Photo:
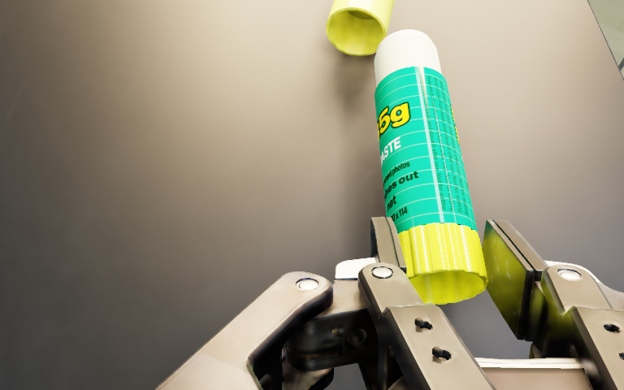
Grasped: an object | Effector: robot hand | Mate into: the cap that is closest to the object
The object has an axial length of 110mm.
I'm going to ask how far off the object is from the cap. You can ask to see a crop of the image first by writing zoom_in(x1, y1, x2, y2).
zoom_in(300, 0, 580, 280)
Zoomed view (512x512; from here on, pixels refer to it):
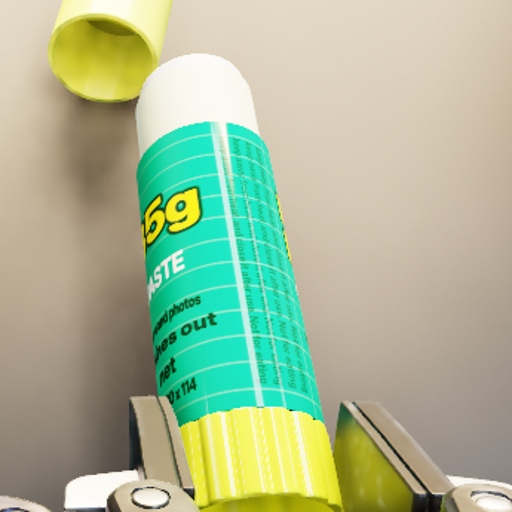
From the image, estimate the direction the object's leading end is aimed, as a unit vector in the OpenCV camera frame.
[-0.01, -0.84, 0.54]
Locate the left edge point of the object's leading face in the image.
x=139, y=90
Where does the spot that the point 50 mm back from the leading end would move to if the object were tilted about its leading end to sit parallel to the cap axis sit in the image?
x=156, y=257
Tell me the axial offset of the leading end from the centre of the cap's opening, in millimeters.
24 mm
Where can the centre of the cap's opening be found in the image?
x=101, y=60
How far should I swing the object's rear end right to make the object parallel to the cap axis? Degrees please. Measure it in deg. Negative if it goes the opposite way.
-14
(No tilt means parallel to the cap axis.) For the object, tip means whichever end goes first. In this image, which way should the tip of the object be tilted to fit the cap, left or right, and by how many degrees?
Right, 14 degrees
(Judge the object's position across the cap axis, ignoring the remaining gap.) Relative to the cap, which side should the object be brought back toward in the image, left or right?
Left
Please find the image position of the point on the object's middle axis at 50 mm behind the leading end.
x=215, y=259
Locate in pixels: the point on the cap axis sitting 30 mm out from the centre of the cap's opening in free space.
x=79, y=140
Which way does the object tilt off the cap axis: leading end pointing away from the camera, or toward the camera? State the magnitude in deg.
Away, 2 degrees
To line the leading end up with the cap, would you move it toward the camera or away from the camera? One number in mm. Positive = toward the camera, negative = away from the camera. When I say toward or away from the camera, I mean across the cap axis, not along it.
-18
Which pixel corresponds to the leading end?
x=191, y=93
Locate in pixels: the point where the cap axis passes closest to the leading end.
x=83, y=124
